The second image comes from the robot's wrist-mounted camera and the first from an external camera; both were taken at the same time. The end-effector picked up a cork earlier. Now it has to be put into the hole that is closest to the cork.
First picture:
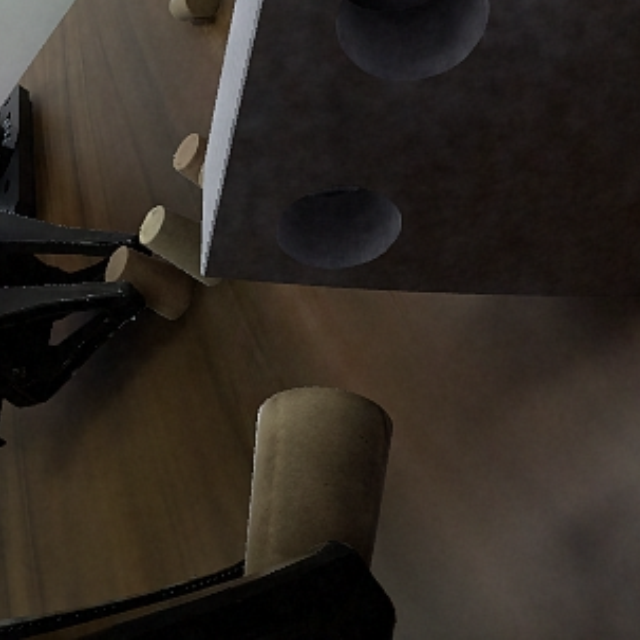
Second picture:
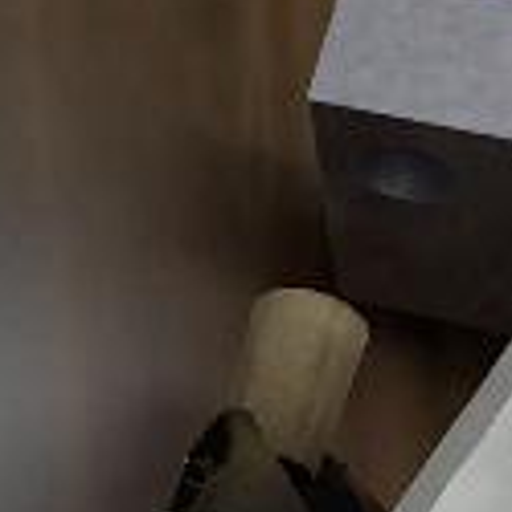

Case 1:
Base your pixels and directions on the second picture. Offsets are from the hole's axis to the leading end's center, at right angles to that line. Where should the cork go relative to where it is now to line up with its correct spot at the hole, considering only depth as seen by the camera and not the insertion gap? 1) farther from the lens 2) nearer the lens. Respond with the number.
1
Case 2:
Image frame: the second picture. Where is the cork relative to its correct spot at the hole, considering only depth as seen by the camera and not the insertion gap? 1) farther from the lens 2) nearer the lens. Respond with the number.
2
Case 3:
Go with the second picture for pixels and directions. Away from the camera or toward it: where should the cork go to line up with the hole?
Away from it
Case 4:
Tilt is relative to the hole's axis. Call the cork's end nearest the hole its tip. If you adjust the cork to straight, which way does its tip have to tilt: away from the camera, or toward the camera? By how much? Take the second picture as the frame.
Toward the camera, 12 degrees
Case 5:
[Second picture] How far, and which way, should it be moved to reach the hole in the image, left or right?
9.0 mm right
